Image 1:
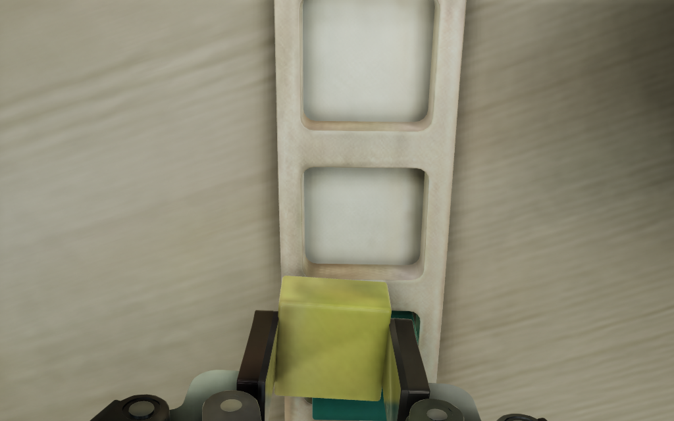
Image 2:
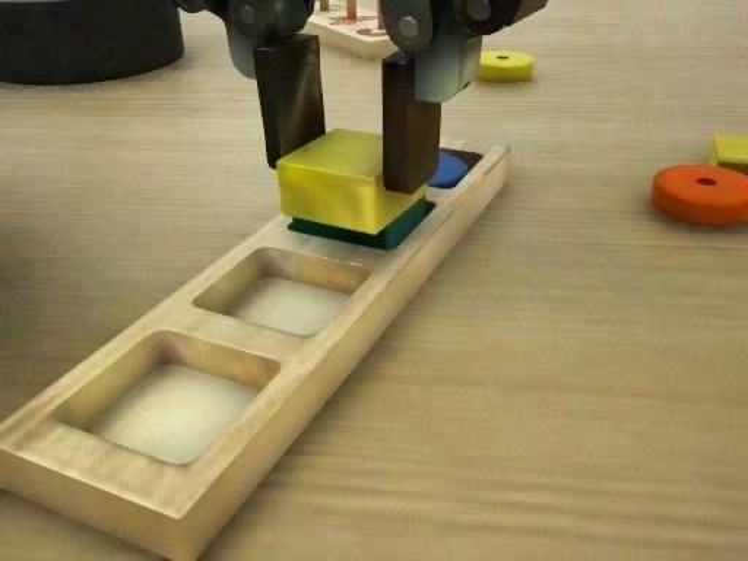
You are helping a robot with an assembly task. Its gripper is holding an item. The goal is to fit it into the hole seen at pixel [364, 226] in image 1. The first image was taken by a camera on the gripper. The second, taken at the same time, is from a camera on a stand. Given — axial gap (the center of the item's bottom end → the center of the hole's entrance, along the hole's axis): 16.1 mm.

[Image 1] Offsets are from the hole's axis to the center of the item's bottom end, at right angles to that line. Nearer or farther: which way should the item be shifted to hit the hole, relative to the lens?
Nearer
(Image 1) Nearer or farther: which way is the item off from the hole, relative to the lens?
Farther
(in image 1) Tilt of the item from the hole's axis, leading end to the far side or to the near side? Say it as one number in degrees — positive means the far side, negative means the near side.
0
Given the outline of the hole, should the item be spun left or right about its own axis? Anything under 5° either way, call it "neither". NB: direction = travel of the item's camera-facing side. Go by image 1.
neither
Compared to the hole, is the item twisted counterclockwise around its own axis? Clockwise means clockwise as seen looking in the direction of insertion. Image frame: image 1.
no
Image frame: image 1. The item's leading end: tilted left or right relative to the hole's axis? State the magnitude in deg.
left, 1°
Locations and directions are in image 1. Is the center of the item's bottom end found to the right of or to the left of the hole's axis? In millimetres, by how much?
left, 11 mm
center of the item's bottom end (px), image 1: (331, 323)
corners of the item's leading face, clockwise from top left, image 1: (282, 273), (387, 280), (376, 368), (277, 363)
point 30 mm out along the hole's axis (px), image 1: (367, 269)
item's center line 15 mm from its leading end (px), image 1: (331, 350)
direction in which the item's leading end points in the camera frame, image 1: [-0.01, -0.38, 0.93]
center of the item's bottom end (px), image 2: (355, 204)
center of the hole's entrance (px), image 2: (284, 285)
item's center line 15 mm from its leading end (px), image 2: (353, 156)
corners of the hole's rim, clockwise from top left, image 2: (185, 304), (262, 243), (377, 268), (311, 337)
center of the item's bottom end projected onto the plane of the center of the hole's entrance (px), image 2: (357, 252)
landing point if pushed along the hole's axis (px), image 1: (332, 297)
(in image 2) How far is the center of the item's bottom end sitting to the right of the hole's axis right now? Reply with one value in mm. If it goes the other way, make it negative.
22
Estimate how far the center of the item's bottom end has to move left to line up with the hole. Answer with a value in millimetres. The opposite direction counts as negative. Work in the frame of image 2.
22
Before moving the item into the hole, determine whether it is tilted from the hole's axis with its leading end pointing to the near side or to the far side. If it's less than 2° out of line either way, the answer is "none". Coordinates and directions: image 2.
none
